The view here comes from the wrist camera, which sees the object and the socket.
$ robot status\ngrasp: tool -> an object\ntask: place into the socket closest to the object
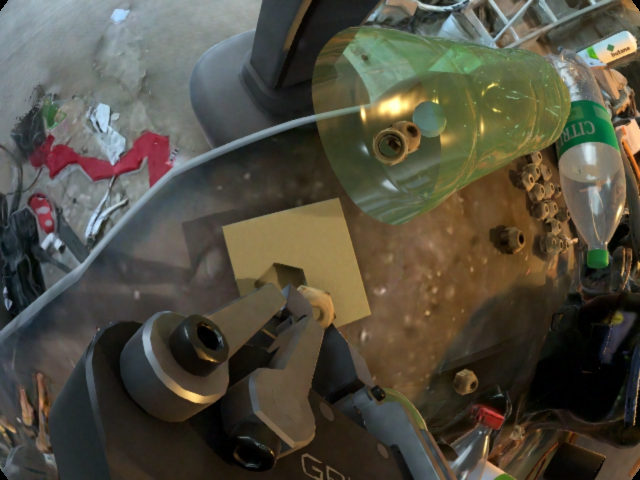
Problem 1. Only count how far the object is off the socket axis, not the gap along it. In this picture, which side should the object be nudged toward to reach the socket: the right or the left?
It should be nudged toward the left.
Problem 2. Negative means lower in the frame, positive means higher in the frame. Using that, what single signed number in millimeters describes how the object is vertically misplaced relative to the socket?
-9.8 mm
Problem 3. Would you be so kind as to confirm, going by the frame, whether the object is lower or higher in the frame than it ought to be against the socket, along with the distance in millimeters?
Lower, 9.8 mm
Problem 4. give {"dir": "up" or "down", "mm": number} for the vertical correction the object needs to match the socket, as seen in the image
{"dir": "up", "mm": 9.8}
